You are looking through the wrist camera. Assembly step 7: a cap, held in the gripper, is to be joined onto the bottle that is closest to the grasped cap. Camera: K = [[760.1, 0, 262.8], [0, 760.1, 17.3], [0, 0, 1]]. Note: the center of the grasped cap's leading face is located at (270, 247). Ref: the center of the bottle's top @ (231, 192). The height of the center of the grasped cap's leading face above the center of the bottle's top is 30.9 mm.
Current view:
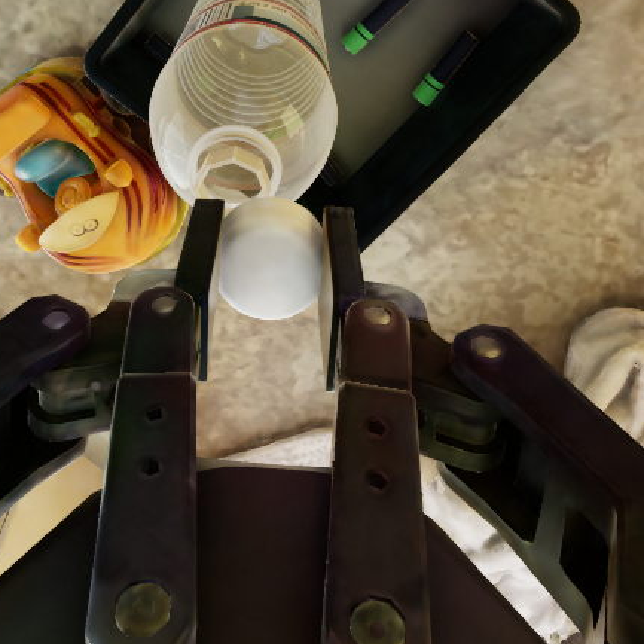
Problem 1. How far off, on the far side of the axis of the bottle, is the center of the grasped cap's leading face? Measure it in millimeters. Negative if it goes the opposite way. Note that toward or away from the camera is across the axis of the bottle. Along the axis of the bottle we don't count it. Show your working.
Leading end at (270, 247), bottle at (231, 192)
Gap along the axis ≈ 30.9 mm
Pushed straight on, it lands at (273, 184)
Its miss has a component of 12.7 px closer to the camera
Scale that way ≈ 3.21 px/mm
Offset = 12.7 / 3.21 = 4.0 mm
Final answer: -4.0
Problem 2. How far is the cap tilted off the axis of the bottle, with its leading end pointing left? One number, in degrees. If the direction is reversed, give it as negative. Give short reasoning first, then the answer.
Leading end at (270, 247)
10 mm back along its center line: (269, 270)
If it were straight, that would be at (269, 271)
The difference has a component of 0.3 px right
At about 4.4 px/mm, that's 0.3 / 4.4 = 0.1 mm
Its rear end leans asin(0.1 / 10) = 1° that way, so its leading end points left
Final answer: +1
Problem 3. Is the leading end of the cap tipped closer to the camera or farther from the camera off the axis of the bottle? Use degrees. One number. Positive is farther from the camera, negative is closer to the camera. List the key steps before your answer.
If it were straight, the cap would be seen about 33° from end-on
It's seen about 31° from end-on
Its rear end leans 33 - 31 = 2° closer to the camera, so its leading end points farther from the camera
Final answer: +2
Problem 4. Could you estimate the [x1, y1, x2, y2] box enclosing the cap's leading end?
[214, 196, 326, 296]
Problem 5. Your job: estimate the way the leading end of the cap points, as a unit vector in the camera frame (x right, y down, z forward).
[0.03, -0.25, 0.97]
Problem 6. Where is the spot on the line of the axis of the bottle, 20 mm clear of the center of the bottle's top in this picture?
(224, 231)
